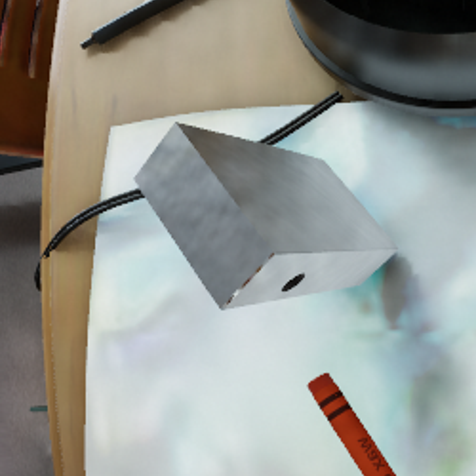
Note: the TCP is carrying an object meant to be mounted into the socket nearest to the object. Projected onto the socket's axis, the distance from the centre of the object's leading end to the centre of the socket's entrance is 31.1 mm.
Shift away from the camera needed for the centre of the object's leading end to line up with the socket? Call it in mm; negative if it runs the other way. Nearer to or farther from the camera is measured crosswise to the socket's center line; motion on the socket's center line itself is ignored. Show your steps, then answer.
Leading end at (317, 378), socket at (293, 282)
Gap along the axis ≈ 31.1 mm
Pushed straight in, it lands at (257, 298)
Its miss has a component of 8.7 px toward the camera
Scale that way ≈ 0.9 px/mm
Offset = 8.7 / 0.9 = 9.7 mm
=> 9.7
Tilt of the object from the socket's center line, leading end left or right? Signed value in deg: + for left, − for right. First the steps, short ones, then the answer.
Leading end at (317, 378)
30 mm back along its center line: (371, 463)
If it were straight, that would be at (378, 459)
The difference has a component of 7.3 px left
At about 3.42 px/mm, that's 7.3 / 3.42 = 2.1 mm
Its tail end leans asin(2.1 / 30) = 4° that way, so its leading end points right
=> -4
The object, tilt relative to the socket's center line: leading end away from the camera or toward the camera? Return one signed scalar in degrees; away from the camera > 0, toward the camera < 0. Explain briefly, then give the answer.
If it were straight, the object would be seen about 83° from end-on
It's seen about 80° from end-on
Its tail end leans 83 - 80 = 3° toward the camera, so its leading end points away from the camera
=> 3
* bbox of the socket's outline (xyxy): [281, 273, 305, 292]
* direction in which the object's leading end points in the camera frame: [-0.53, -0.79, 0.31]
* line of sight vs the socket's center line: 74 degrees
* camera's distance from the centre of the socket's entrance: 18.3 cm
